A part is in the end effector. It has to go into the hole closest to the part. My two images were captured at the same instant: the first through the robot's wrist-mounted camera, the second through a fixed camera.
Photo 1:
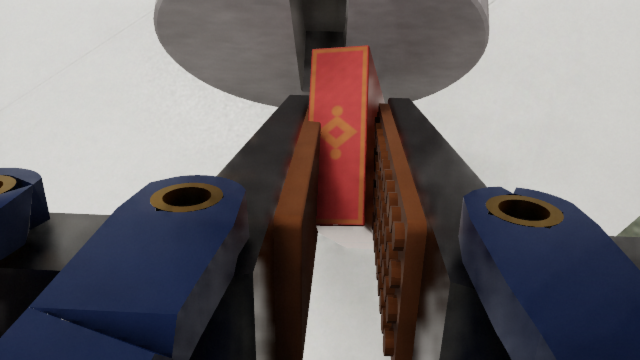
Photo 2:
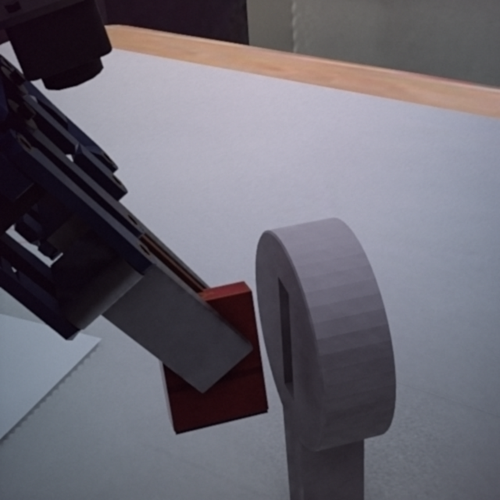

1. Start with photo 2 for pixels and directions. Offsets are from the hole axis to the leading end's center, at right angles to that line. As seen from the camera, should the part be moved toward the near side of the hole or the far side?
far
